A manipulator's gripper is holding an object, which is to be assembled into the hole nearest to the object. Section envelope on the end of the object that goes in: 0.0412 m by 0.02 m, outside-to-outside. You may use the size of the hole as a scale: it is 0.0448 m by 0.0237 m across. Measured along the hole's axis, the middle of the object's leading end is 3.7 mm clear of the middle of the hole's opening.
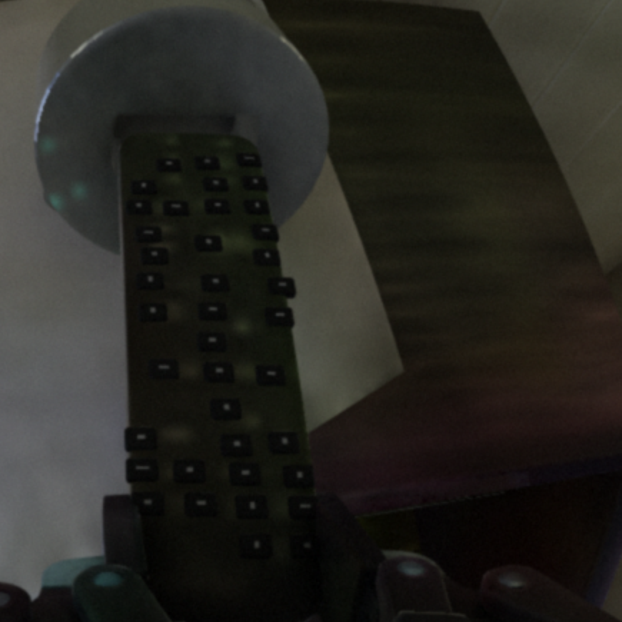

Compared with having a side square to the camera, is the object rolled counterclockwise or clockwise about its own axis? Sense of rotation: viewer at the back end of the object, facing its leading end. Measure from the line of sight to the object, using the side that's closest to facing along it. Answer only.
Clockwise

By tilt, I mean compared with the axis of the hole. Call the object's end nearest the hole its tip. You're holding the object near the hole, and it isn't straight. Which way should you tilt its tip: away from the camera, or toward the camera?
away

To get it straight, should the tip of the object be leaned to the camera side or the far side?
Lean it 14° to the far side.

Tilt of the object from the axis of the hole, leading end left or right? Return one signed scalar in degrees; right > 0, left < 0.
8
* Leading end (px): x=185, y=152
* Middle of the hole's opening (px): x=185, y=147
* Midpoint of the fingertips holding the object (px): x=216, y=530
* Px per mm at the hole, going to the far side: 2.8
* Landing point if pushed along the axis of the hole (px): x=183, y=147
